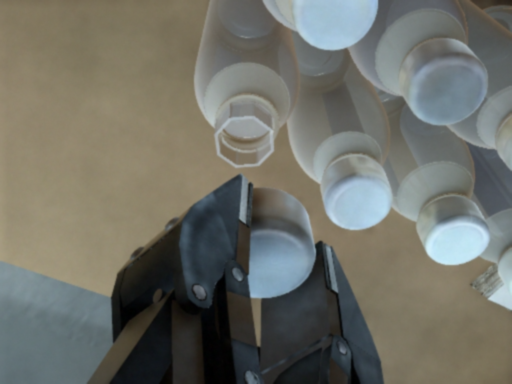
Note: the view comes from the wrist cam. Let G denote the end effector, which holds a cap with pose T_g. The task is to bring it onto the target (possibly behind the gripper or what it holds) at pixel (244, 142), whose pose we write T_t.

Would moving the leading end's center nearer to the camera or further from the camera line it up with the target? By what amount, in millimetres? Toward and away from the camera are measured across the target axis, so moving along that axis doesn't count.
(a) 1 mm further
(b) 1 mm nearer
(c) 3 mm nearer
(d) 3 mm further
d
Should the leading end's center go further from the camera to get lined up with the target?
yes
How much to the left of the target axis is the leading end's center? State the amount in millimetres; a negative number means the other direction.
-6
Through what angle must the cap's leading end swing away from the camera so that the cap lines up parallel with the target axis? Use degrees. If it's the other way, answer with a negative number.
-2
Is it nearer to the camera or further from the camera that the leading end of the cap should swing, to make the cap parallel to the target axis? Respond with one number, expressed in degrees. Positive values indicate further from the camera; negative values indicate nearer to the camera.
-2
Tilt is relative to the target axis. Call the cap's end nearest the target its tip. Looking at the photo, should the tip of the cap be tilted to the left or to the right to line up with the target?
To the right.
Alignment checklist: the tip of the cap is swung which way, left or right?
left
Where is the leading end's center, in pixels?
(260, 227)
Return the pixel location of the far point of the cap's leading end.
(260, 264)
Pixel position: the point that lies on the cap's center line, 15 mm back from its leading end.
(263, 256)
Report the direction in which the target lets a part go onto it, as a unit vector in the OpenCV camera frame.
[-0.01, -0.58, 0.82]
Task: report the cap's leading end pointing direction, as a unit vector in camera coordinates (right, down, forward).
[-0.06, -0.55, 0.83]
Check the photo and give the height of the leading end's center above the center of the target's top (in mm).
62 mm
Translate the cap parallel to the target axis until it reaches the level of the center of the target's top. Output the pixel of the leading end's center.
(257, 136)
